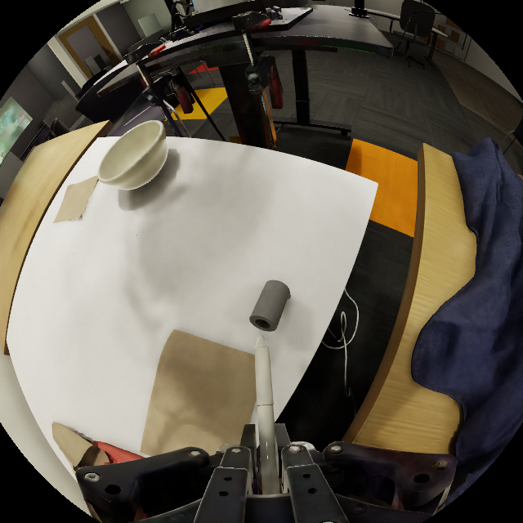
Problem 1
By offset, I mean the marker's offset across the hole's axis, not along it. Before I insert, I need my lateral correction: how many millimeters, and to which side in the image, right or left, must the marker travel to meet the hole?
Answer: 2.3 mm, left
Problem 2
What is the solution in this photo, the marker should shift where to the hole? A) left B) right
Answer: A
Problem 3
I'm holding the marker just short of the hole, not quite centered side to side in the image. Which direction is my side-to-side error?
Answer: Rightward.
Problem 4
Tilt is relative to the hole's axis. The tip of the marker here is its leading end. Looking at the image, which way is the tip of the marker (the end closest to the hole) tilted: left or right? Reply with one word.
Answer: left
